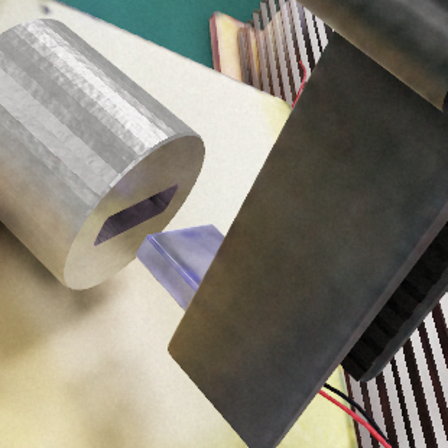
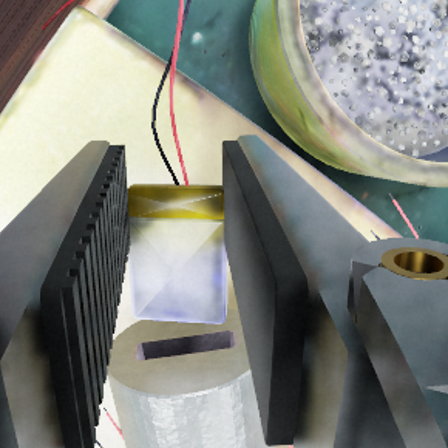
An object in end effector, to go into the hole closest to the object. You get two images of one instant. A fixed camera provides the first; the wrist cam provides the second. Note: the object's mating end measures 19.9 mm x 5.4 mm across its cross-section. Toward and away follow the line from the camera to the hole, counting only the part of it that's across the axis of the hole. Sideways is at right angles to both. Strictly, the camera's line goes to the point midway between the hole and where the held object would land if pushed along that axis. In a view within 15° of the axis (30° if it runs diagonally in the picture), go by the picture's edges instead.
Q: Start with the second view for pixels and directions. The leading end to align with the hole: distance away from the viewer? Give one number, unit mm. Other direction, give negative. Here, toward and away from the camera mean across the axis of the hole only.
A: 2

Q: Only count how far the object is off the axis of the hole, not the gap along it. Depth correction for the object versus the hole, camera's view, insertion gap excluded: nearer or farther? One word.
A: farther

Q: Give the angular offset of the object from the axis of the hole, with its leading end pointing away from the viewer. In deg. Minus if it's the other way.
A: 1

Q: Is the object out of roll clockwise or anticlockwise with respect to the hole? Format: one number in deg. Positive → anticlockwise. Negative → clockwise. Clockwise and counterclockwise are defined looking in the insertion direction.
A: -11

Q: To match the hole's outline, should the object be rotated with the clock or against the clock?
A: against

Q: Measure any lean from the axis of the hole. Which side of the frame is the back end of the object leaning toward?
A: Right
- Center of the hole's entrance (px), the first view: (137, 214)
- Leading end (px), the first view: (173, 237)
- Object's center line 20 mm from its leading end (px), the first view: (250, 318)
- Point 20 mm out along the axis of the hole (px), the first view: (218, 287)
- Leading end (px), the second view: (179, 317)
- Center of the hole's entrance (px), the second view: (185, 345)
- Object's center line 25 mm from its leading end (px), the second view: (176, 205)
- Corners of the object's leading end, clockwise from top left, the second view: (137, 308), (227, 313), (225, 326), (131, 320)
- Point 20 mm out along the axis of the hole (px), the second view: (171, 264)
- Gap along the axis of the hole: 8 mm
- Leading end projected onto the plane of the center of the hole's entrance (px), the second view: (185, 349)
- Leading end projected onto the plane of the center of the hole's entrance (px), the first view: (141, 207)
